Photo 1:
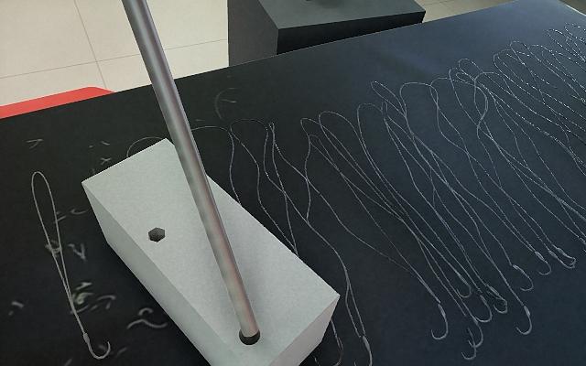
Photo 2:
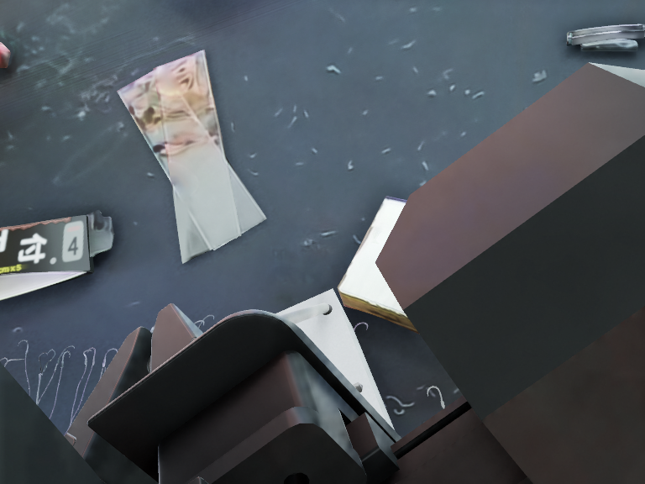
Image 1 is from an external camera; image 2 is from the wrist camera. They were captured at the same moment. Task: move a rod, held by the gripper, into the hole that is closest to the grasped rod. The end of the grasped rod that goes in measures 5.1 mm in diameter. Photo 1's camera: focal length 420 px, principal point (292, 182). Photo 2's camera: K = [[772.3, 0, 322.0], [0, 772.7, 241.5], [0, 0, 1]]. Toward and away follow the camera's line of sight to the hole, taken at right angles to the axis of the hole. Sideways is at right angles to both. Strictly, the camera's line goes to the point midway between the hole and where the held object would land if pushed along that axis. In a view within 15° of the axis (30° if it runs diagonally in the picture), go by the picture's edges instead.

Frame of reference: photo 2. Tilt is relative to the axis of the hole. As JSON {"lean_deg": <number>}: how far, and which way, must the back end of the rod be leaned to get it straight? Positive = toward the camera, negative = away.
{"lean_deg": -33}
